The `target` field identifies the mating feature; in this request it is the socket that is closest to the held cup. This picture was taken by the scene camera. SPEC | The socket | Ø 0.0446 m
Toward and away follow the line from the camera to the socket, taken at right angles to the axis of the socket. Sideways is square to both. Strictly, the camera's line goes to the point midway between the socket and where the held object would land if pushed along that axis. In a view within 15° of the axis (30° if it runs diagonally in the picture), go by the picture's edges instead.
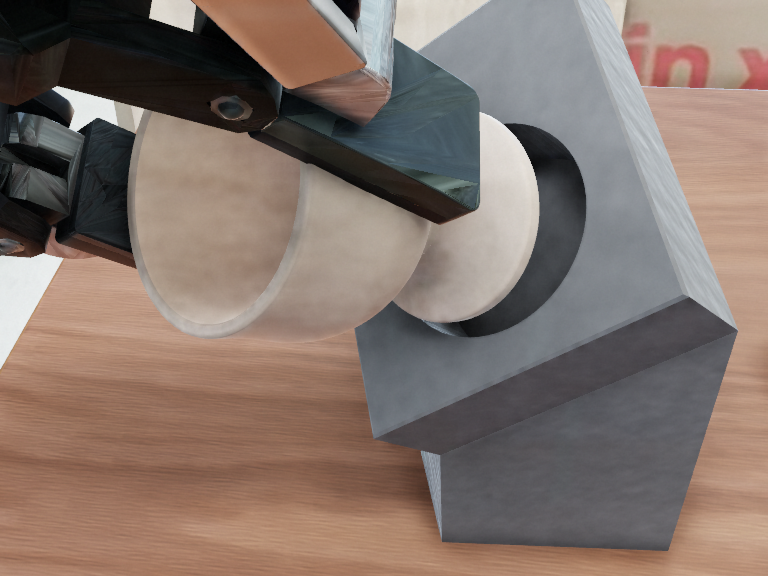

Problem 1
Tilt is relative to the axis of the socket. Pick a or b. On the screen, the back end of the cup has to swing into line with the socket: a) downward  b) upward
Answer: b

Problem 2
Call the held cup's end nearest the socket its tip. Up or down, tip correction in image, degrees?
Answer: Down 14.4°

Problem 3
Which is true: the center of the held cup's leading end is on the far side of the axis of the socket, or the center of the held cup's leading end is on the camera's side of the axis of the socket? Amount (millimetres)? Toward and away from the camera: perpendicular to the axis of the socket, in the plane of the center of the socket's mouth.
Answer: 2.3 mm to the far side

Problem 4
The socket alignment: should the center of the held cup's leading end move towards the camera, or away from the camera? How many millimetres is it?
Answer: 2.3 mm towards
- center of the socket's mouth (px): (483, 228)
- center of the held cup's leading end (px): (454, 216)
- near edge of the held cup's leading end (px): (532, 260)
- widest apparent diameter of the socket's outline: 227 px
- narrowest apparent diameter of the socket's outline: 175 px
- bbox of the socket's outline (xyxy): [395, 123, 586, 336]
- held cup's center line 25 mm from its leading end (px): (362, 204)
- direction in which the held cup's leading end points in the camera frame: [0.70, 0.03, 0.72]
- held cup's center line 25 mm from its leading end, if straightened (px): (371, 169)
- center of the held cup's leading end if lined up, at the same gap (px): (464, 216)
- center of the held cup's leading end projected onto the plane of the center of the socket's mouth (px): (473, 227)
